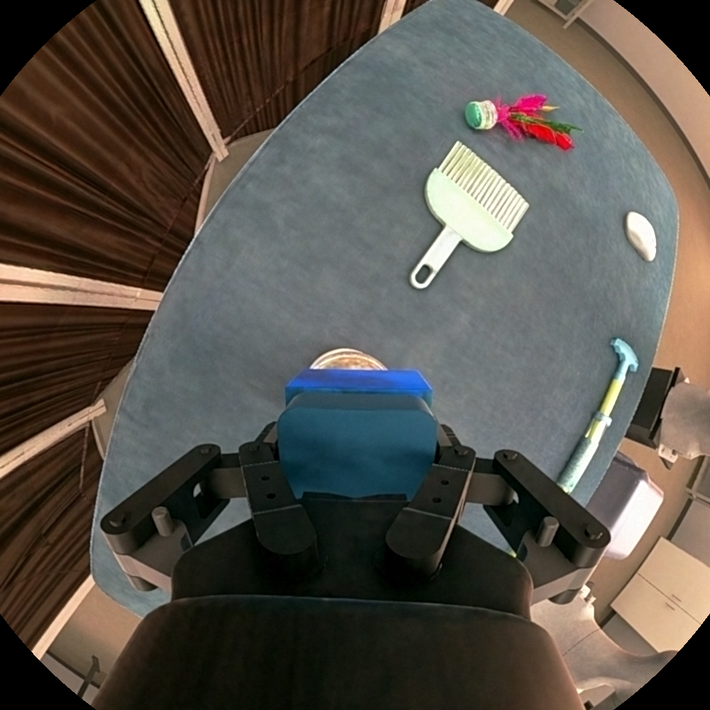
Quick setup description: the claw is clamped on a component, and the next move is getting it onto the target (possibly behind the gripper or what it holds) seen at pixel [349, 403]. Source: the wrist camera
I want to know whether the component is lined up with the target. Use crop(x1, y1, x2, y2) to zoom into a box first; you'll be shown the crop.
crop(260, 330, 480, 550)
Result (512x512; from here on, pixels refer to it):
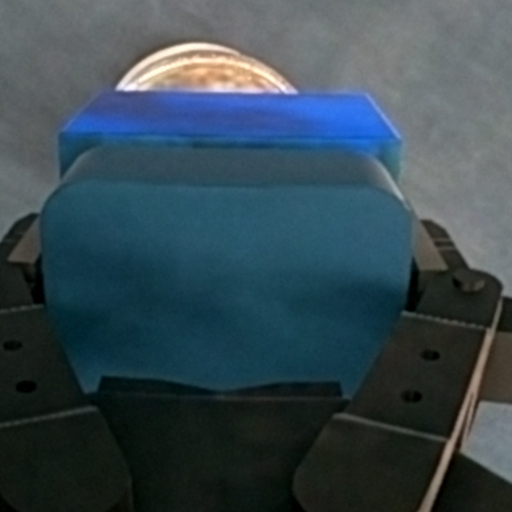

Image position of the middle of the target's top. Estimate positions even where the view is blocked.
[208, 171]

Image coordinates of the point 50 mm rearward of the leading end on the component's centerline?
[225, 328]

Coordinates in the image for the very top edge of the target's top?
[208, 52]

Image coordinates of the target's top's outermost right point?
[325, 167]

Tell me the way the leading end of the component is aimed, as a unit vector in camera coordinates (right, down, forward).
[0.04, -0.16, 0.99]

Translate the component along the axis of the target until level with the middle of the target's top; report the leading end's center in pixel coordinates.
[204, 147]

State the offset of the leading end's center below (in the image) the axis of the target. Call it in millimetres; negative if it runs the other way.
-8.5

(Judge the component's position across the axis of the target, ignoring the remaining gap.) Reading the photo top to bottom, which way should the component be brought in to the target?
Toward the bottom

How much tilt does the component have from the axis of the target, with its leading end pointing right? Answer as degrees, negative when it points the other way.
8

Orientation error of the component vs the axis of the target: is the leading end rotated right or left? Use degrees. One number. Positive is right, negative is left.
8

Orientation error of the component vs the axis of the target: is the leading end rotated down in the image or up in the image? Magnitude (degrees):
Up, 4°

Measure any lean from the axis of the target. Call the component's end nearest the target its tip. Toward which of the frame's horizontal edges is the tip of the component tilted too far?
Toward the top edge

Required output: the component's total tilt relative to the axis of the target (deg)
9°
